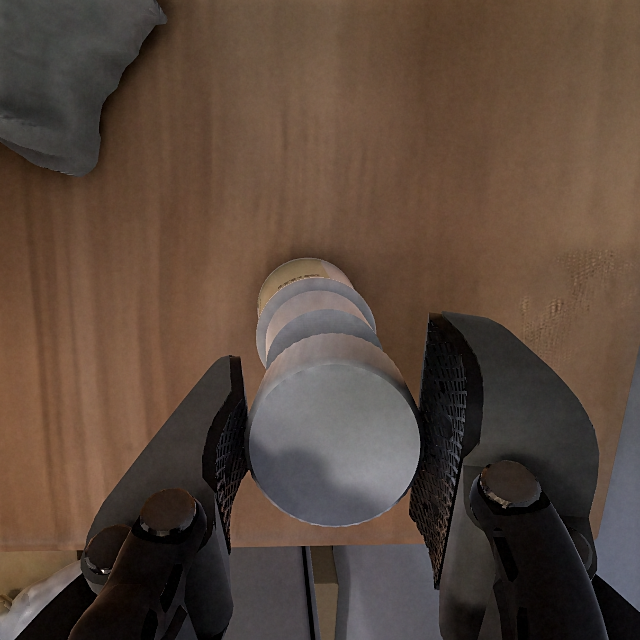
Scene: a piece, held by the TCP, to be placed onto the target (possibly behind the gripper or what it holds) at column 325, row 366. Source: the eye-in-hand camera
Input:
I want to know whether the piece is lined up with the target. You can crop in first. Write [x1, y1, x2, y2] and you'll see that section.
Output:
[160, 220, 430, 490]
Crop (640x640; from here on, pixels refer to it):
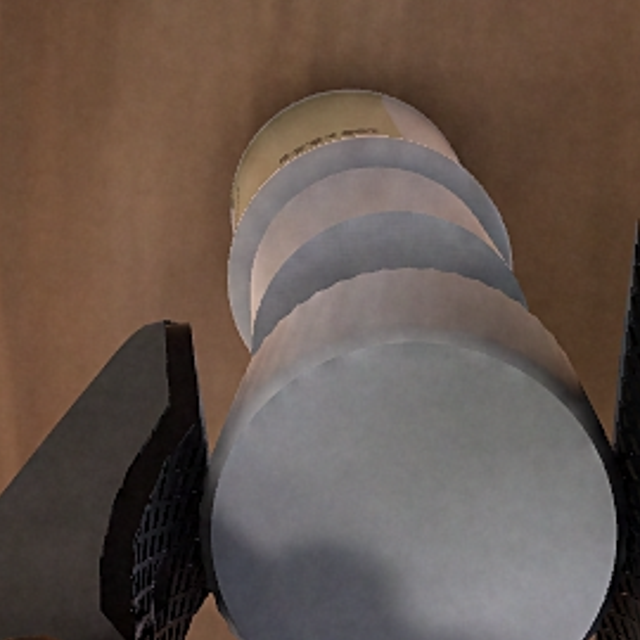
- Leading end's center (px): [409, 443]
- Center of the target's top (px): [392, 347]
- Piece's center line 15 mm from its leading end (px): [412, 498]
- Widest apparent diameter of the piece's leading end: 359 px
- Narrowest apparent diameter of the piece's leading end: 341 px
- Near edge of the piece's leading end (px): [360, 273]
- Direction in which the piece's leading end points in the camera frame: [0.01, -0.18, 0.98]
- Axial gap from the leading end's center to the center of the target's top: 17.0 mm
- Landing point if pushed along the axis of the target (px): [391, 380]
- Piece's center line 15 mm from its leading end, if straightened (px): [429, 512]
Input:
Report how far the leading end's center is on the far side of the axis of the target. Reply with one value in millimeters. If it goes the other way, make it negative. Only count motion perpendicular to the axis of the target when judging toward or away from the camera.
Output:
3.8
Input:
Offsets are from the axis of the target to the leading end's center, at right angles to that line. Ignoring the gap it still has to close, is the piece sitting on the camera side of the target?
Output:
No
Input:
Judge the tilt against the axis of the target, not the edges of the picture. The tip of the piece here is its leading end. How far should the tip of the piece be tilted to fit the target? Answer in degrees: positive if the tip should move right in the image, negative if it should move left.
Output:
-5°
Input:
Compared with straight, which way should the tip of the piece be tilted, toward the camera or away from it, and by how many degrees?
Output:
Toward the camera, 7°
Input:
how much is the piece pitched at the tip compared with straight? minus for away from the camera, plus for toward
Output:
-7°
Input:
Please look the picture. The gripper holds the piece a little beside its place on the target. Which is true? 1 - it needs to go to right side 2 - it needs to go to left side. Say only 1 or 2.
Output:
1
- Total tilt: 8°
